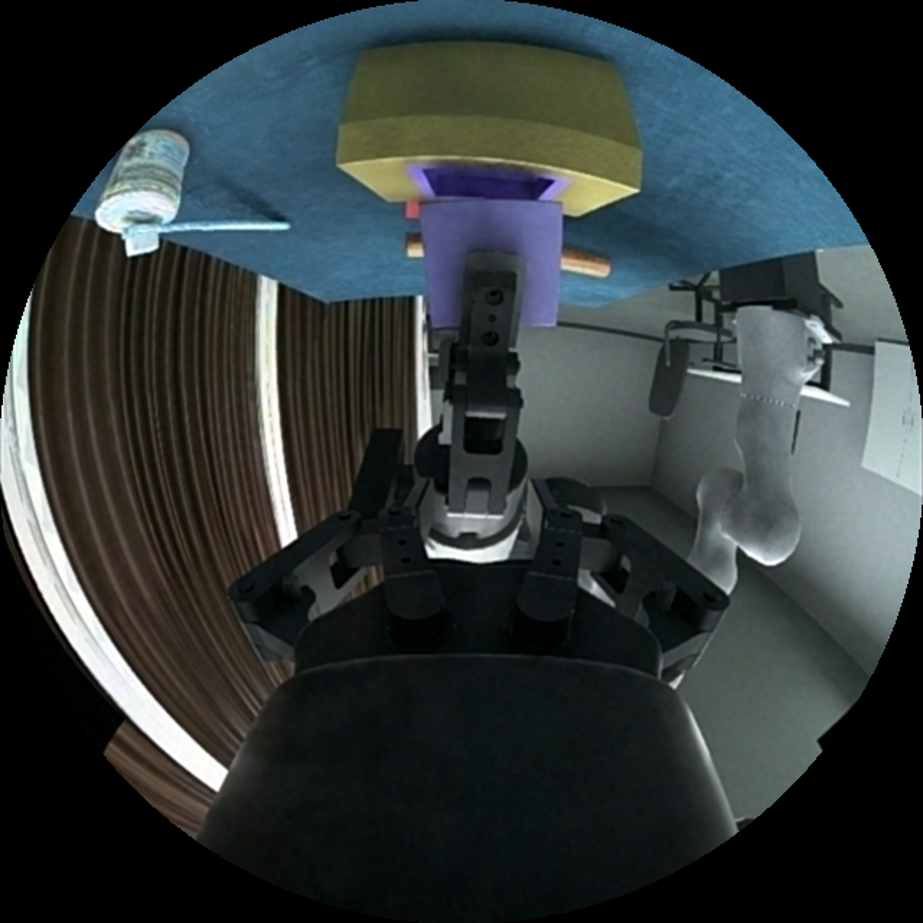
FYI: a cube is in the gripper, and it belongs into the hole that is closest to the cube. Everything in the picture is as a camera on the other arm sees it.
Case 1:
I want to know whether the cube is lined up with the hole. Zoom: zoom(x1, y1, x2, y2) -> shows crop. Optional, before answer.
zoom(290, 10, 650, 370)
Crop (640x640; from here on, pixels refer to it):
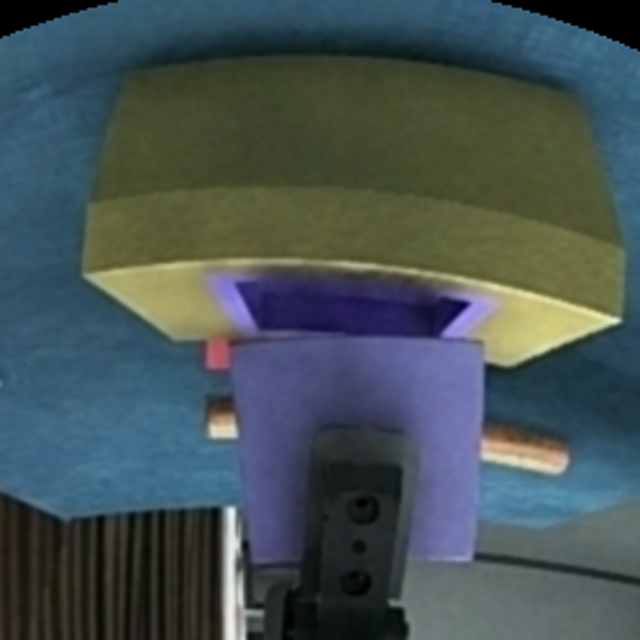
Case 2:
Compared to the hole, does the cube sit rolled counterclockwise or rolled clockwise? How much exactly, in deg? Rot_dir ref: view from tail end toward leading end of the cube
0°
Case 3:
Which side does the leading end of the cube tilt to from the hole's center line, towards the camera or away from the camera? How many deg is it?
towards, 12°
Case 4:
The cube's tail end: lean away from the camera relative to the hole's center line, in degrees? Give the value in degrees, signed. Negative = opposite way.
12
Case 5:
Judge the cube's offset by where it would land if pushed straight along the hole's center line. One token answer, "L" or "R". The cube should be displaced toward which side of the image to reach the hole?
L
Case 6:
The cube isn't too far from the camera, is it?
No, it isn't.
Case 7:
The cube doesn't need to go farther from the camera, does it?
Yes, it does.
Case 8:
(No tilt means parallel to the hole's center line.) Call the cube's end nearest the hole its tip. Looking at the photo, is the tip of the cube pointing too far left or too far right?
It's pointing too far left.
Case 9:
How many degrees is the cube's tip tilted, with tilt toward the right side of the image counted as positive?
-6°
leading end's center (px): [351, 337]
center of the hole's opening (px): [349, 313]
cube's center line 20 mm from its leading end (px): [354, 414]
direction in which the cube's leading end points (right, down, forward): [-0.06, -0.70, -0.71]
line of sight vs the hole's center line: 74°
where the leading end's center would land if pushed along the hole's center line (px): [354, 300]
